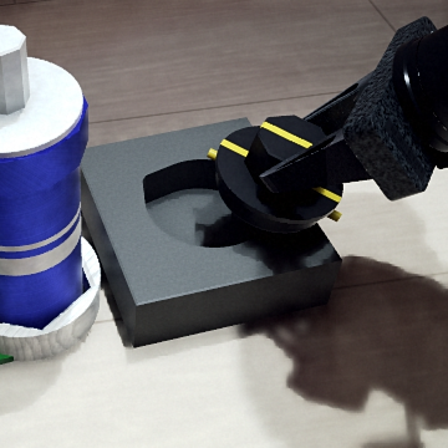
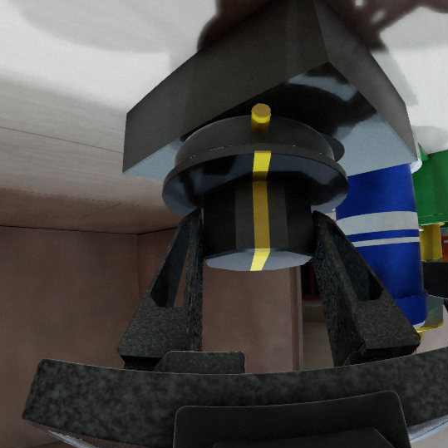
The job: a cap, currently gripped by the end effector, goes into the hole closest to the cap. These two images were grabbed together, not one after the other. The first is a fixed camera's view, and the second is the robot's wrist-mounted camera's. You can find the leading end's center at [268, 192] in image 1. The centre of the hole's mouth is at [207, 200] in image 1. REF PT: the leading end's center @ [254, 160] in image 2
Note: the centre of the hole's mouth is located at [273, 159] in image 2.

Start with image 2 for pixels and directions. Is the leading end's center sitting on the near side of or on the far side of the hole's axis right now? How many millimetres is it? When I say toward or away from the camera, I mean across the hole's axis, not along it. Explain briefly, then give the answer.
Image 2: leading end at [254, 160], hole at [273, 159]
Image 1: leading end at [268, 192], hole at [207, 200]
Let g be the gap along the axis, d the offset away from image 2's camera, and s the offset to the right in image 2
s ≈ -9.9 mm
In image 2 it looks -0.3 mm out along the axis: 0.94 g + 0.33 d + 0.01 s = -0.3
In image 1 it looks 36.3 mm across the axis (right is positive): -0.98 d - 0.2 s = 36.3
Solving: g = 12.1 mm, d = -35.0 mm
So: near side, 35.0 mm
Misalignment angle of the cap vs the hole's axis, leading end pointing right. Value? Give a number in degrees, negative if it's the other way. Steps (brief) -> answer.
Leading end at [254, 160]
30 mm back along its center line: [257, 224]
If it were straight, that would be at [257, 226]
The difference has a component of 0.3 px left
At about 2.39 px/mm, that's 0.3 / 2.39 = 0.1 mm
Its back end leans asin(0.1 / 30) = 0° that way
So: 0
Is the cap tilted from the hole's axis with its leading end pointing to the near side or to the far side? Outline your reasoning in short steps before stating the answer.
If it were straight, the cap would be seen about 71° from end-on
It's seen about 60° from end-on
Its back end leans 71 - 60 = 11° to the near side, so its leading end points to the far side
So: far side
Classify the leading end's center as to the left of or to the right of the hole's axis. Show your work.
Leading end at [254, 160], hole at [273, 159]
Gap along the axis ≈ 12.0 mm
Pushed straight in, it lands at [252, 135]
Its miss has a component of 19.3 px left
Scale that way ≈ 1.95 px/mm
Offset = 19.3 / 1.95 = 9.9 mm
So: left
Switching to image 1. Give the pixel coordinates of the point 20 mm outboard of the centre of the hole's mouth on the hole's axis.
[211, 178]
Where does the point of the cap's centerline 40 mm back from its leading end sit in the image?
[292, 146]
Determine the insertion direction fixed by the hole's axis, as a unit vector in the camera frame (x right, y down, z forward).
[0.05, 0.69, 0.72]
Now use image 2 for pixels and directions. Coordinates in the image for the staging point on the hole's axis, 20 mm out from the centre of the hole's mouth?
[276, 193]
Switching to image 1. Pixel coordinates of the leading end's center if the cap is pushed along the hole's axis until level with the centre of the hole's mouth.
[265, 205]
